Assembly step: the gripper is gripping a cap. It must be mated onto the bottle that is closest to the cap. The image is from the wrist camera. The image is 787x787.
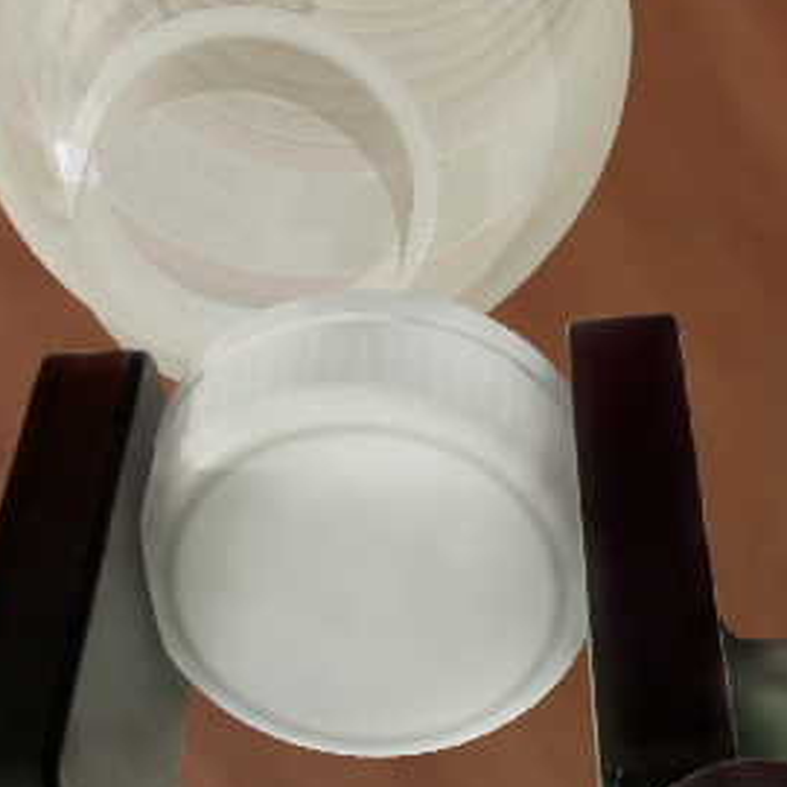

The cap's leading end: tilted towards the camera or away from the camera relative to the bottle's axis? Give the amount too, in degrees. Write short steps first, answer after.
Leading end at (375, 480)
10 mm back along its center line: (365, 575)
If it were straight, that would be at (366, 565)
The difference has a component of 9.9 px away from the camera
At about 13.95 px/mm, that's 9.9 / 13.95 = 0.7 mm
Its rear end leans asin(0.7 / 10) = 4° that way, so its leading end points towards the camera
Answer: towards, 4°

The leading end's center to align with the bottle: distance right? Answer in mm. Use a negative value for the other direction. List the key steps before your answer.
Leading end at (375, 480), bottle at (234, 247)
Gap along the axis ≈ 23.8 mm
Pushed straight on, it lands at (394, 318)
Its miss has a component of 170.9 px right
Scale that way ≈ 13.47 px/mm
Offset = 170.9 / 13.47 = 12.7 mm
Answer: -12.7

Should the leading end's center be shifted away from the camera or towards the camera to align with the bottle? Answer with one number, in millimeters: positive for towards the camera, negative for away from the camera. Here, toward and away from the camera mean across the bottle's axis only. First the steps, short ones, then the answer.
Leading end at (375, 480), bottle at (234, 247)
Gap along the axis ≈ 23.8 mm
Pushed straight on, it lands at (394, 318)
Its miss has a component of 38.3 px away from the camera
Scale that way ≈ 12.16 px/mm
Offset = 38.3 / 12.16 = 3.1 mm
Answer: 3.1
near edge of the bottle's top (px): (261, 91)
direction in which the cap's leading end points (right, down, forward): [0.09, -0.53, 0.84]
